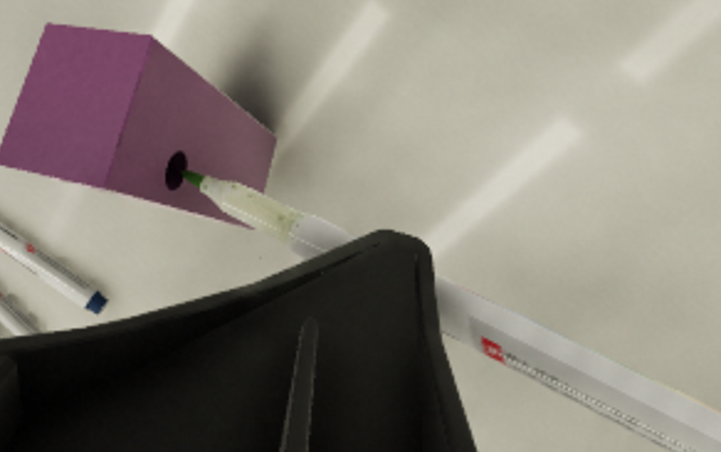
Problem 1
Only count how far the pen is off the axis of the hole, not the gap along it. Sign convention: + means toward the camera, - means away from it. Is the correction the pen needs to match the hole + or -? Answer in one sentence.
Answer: The correction is +.
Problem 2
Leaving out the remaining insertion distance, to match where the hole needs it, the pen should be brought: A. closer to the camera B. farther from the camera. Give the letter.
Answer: A
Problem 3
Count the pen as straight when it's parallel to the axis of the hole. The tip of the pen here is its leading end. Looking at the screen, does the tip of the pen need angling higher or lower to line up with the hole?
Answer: Lower
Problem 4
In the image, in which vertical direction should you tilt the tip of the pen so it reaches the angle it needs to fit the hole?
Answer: Down
